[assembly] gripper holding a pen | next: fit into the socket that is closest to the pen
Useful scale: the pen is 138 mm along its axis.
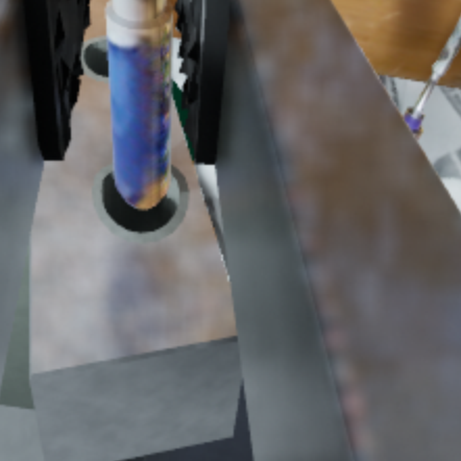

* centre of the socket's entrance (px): (139, 193)
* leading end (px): (142, 193)
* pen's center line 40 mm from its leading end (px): (140, 38)
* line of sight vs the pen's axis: 40.5°

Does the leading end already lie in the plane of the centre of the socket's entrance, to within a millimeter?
no
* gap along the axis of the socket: 4.6 mm
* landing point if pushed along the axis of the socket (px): (142, 207)
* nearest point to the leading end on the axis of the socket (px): (139, 179)

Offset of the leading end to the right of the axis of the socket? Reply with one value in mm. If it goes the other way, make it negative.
0.5

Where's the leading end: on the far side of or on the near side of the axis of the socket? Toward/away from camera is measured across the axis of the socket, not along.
near side

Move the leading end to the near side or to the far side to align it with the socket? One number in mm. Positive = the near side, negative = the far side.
-3.5

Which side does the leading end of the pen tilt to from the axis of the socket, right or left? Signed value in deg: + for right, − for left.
0.2
